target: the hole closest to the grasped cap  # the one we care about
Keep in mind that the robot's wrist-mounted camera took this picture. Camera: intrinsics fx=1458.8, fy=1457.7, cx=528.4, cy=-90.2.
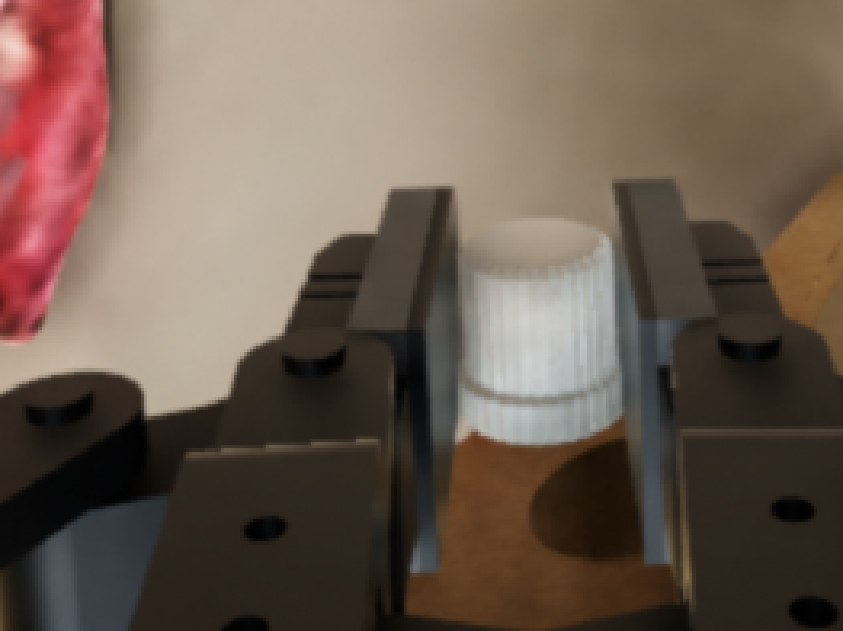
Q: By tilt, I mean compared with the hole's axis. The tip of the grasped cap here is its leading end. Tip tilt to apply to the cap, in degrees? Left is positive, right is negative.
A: -12.1°
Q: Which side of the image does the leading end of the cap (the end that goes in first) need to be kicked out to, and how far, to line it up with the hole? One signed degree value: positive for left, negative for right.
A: -12.1°
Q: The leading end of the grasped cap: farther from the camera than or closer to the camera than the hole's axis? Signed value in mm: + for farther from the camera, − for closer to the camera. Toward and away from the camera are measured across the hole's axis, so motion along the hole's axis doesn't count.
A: 5.4
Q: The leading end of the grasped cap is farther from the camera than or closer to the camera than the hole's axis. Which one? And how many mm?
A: 5.4 mm farther
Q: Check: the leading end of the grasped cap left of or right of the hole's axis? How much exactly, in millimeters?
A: 6.7 mm left
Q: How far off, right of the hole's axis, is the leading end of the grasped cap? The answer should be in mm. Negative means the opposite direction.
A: -6.7
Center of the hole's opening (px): [632, 491]
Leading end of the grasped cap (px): [542, 405]
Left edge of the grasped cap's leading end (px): [454, 412]
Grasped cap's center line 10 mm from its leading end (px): [538, 315]
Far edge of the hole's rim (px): [616, 439]
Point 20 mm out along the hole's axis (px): [585, 312]
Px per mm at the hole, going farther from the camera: 5.3
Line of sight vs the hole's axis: 59.8 degrees
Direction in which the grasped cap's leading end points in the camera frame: [0.04, 0.99, 0.14]
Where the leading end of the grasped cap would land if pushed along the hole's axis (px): [563, 483]
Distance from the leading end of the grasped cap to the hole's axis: 8.6 mm
